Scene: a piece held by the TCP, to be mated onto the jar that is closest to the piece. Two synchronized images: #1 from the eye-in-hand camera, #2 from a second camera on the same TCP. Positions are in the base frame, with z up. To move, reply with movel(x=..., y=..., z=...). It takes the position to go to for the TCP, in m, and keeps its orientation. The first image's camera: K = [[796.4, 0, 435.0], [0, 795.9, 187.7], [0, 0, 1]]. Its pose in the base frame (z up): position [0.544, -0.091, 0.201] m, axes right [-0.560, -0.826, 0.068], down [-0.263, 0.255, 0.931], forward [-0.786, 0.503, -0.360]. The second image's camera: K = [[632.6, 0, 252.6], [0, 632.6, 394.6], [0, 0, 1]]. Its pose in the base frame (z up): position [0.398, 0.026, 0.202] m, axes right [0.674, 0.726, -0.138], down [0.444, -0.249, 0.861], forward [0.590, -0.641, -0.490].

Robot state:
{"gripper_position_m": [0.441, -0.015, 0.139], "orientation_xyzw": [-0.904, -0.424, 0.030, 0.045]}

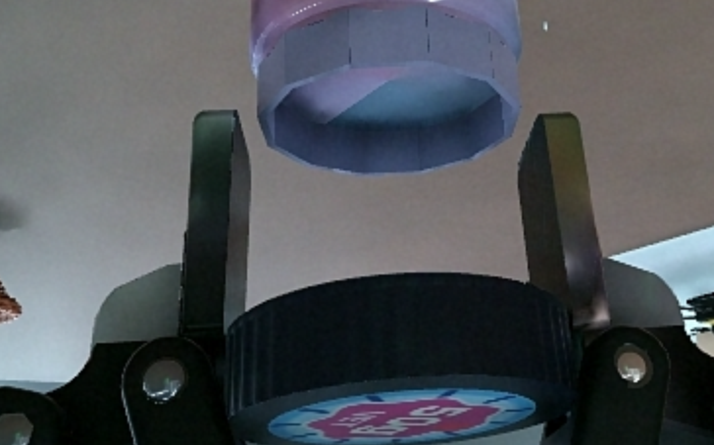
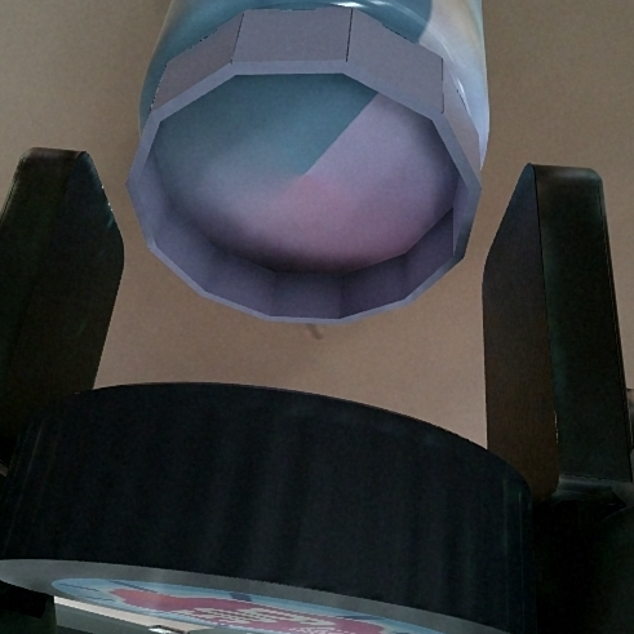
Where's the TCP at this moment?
[0.441, -0.015, 0.139]
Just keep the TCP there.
movel(x=0.441, y=-0.015, z=0.139)
